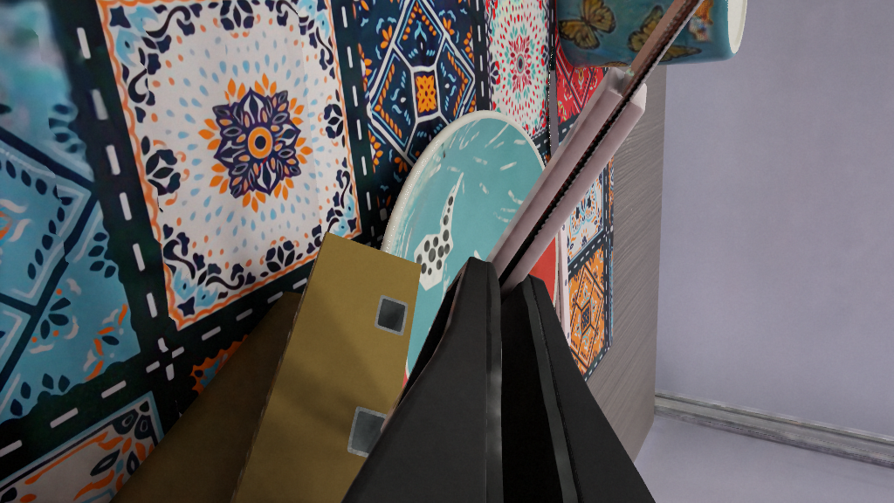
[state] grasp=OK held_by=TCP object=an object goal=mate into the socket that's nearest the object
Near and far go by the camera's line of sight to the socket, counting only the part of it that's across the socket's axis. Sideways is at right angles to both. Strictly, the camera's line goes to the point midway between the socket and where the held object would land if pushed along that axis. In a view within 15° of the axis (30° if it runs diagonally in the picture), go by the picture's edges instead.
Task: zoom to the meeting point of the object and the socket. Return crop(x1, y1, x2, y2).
crop(350, 360, 490, 500)
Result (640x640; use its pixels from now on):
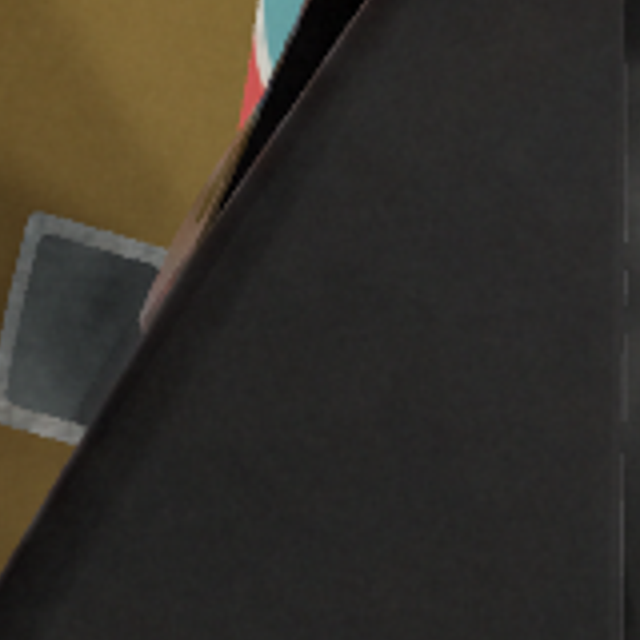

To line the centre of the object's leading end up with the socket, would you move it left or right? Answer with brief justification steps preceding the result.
Leading end at [208, 310], socket at [85, 333]
Gap along the axis ≈ 6.1 mm
Pushed straight in, it lands at [176, 361]
Its miss has a component of 92.4 px right
Scale that way ≈ 16.16 px/mm
Offset = 92.4 / 16.16 = 5.7 mm
Final answer: Left

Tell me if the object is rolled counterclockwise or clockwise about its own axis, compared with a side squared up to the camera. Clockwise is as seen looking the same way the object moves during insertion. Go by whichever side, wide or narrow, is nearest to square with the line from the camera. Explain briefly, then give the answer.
Across its leading end, its midline runs from [152, 281] to [264, 340]
Square to the camera, that would run from [157, 274] to [260, 347]
So it's rolled about 9° counterclockwise
Final answer: Counterclockwise

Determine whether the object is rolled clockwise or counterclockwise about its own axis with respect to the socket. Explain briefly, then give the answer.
Across its leading end, its midline runs from [152, 281] to [264, 340]
Matched to the socket, that would run from [149, 292] to [267, 329]
So it's rolled about 12° clockwise
Final answer: Clockwise
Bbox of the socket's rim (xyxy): [1, 230, 164, 440]
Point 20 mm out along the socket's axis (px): [189, 156]
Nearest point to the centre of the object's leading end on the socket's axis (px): [116, 281]
